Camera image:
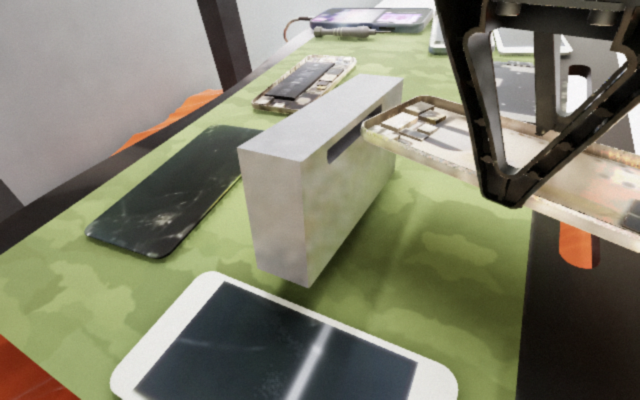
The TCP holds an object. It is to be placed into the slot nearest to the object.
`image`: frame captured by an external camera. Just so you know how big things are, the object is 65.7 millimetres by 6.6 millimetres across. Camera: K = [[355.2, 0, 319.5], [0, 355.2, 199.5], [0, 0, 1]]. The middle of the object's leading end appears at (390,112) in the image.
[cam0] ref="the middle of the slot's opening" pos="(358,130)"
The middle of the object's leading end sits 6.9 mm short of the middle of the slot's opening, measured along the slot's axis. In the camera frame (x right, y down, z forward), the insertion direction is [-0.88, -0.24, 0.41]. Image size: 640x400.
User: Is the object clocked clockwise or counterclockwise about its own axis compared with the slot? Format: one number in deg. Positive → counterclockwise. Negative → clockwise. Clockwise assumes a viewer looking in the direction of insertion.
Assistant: +1
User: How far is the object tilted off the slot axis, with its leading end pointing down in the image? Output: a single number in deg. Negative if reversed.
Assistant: -10
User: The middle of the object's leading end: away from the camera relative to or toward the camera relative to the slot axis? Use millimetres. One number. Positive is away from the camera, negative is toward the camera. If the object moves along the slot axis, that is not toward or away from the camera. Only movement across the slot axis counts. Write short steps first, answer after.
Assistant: Leading end at (390,112), slot at (358,130)
Gap along the axis ≈ 6.9 mm
Pushed straight in, it lands at (378,110)
Its miss has a component of 16.2 px away from the camera
Scale that way ≈ 0.64 px/mm
Offset = 16.2 / 0.64 = 25.3 mm
So: +25.3
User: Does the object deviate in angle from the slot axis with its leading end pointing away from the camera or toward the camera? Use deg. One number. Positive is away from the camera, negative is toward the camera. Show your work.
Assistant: If it were straight, the object would be seen about 74° from end-on
It's seen about 62° from end-on
Its tail end leans 74 - 62 = 12° toward the camera, so its leading end points away from the camera
So: +12
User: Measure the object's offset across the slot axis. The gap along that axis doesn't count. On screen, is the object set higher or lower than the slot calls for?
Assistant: higher
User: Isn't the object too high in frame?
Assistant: Yes
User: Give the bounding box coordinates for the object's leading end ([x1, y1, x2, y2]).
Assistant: [358, 95, 417, 131]
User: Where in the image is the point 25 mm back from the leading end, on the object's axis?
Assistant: (432,126)
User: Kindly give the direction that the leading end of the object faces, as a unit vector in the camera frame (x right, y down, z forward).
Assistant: [-0.73, -0.42, 0.54]
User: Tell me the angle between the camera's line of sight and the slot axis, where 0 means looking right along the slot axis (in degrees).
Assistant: 69
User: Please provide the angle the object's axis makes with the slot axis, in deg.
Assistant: 16
